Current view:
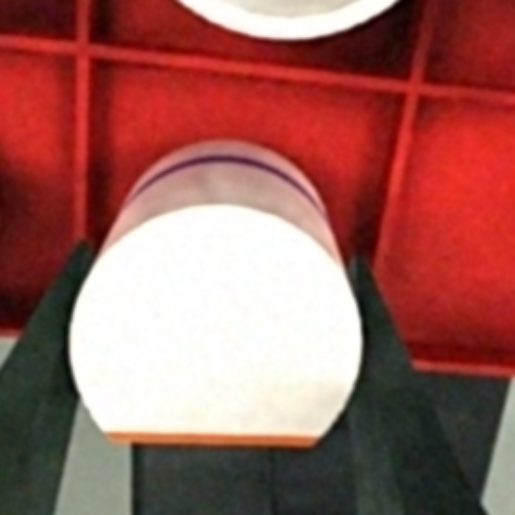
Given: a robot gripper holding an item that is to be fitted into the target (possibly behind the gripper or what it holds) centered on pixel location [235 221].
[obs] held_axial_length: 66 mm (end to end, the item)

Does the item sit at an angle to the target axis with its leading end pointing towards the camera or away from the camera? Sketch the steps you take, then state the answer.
Leading end at [224, 246]
50 mm back along its center line: [219, 314]
If it were straight, that would be at [217, 369]
The difference has a component of 51.6 px towards the camera
At about 4.81 px/mm, that's 51.6 / 4.81 = 10.7 mm
Its rear end leans asin(10.7 / 50) = 12° that way, so its leading end points away from the camera
So: away
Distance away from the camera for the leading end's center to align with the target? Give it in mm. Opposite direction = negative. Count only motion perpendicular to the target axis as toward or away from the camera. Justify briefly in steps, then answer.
Leading end at [224, 246], target at [235, 221]
Gap along the axis ≈ 9.1 mm
Pushed straight in, it lands at [225, 231]
Its miss has a component of 10.7 px away from the camera
Scale that way ≈ 3.57 px/mm
Offset = 10.7 / 3.57 = 3.0 mm
So: -3.0
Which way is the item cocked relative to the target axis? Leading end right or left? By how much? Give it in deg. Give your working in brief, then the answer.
Leading end at [224, 246]
50 mm back along its center line: [219, 314]
If it were straight, that would be at [217, 369]
The difference has a component of 0.5 px right
At about 5.69 px/mm, that's 0.5 / 5.69 = 0.1 mm
Its rear end leans asin(0.1 / 50) = 0° that way
So: 0°
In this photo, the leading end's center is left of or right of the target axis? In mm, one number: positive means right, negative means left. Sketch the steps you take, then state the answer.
Leading end at [224, 246], target at [235, 221]
Gap along the axis ≈ 9.1 mm
Pushed straight in, it lands at [225, 231]
Its miss has a component of 9.7 px left
Scale that way ≈ 3.92 px/mm
Offset = 9.7 / 3.92 = 2.5 mm
So: -2.5
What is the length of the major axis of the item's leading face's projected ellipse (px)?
213
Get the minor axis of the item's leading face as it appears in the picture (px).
205
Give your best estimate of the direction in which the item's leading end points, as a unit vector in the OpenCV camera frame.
[-0.06, -0.18, 0.98]
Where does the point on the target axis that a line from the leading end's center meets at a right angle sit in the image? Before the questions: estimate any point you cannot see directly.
[235, 236]
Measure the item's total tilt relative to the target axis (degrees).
12
